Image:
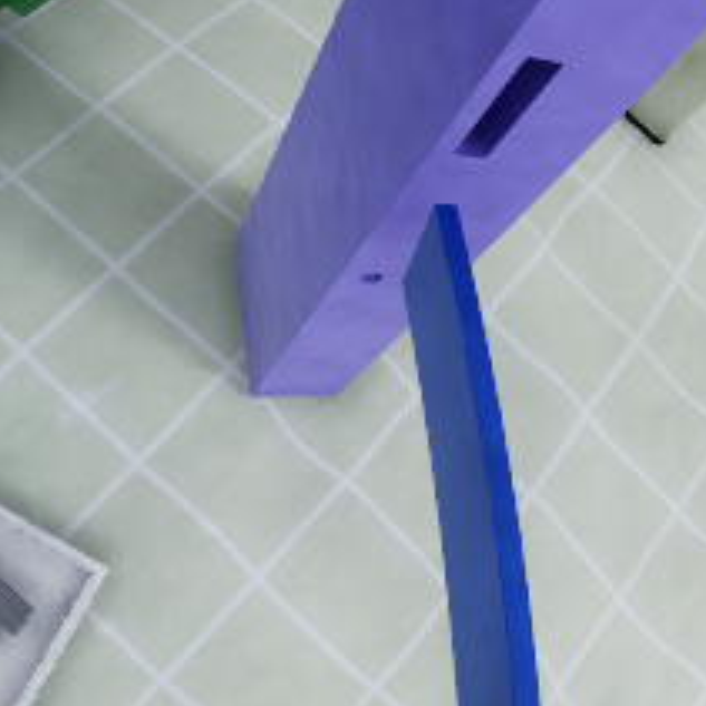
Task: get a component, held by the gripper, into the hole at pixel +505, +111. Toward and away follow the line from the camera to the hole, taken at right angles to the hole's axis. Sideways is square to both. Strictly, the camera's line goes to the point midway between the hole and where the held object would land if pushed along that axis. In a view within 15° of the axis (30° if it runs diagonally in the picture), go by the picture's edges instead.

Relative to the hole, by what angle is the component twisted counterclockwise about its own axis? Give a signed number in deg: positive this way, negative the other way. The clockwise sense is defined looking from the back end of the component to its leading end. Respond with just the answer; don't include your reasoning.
8

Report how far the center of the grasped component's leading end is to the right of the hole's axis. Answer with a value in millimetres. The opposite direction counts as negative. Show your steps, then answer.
Leading end at (427, 244), hole at (505, 111)
Gap along the axis ≈ 8.3 mm
Pushed straight in, it lands at (419, 203)
Its miss has a component of 104.9 px left
Scale that way ≈ 6.02 px/mm
Offset = 104.9 / 6.02 = 17.4 mm
So: -17.4

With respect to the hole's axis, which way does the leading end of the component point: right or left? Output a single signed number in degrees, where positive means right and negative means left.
-1

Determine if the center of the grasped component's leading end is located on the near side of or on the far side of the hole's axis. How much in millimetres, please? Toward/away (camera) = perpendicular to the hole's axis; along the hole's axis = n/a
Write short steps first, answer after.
Leading end at (427, 244), hole at (505, 111)
Gap along the axis ≈ 8.3 mm
Pushed straight in, it lands at (419, 203)
Its miss has a component of 73.2 px to the far side
Scale that way ≈ 3.11 px/mm
Offset = 73.2 / 3.11 = 23.5 mm
So: 23.5 mm to the far side

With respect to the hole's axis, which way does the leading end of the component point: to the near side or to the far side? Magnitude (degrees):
7° to the far side

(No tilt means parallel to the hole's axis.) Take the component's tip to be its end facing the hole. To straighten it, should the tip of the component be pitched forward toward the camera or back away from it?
The tip should be pitched forward toward the camera.

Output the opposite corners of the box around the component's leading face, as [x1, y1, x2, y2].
[401, 202, 457, 281]

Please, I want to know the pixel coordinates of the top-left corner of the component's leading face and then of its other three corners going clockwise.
(433, 202), (457, 203), (421, 281), (401, 281)

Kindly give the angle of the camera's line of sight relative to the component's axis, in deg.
57
